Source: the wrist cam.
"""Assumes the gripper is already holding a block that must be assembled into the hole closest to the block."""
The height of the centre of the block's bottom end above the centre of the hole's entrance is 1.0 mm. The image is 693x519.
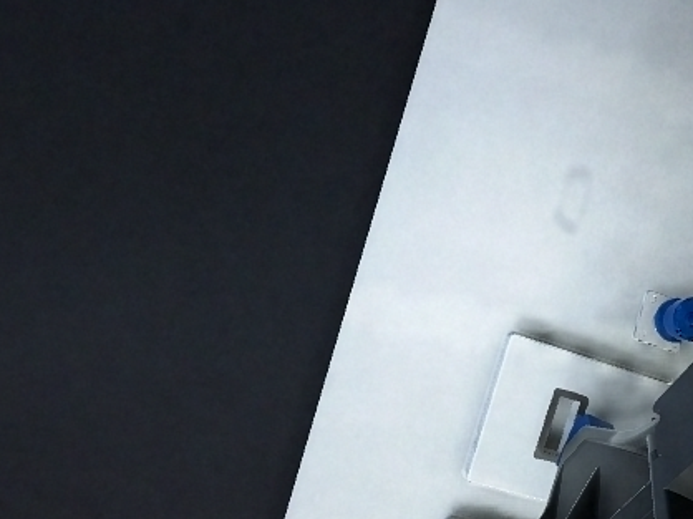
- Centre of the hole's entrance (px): x=561, y=427
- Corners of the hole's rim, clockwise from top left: x=560, y=395, x=581, y=402, x=563, y=457, x=542, y=451
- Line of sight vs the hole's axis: 15°
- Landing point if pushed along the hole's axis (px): x=574, y=442

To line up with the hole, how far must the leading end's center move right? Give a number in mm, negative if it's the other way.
-4.4

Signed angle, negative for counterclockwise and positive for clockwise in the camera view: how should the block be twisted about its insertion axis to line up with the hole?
-7°

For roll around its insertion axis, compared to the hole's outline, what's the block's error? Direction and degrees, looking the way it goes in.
Clockwise 7°

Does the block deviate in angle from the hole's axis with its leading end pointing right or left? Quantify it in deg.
Hard to tell from this view: somewhere between 12° left and 16° right. I'd look again from closer, or from another side.

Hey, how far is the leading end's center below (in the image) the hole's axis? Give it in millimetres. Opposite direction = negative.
5.3

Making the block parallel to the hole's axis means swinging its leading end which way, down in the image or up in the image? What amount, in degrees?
Unclear from this view: somewhere between 23° up and 5° down. A closer look or another angle would help.
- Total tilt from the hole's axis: 4°
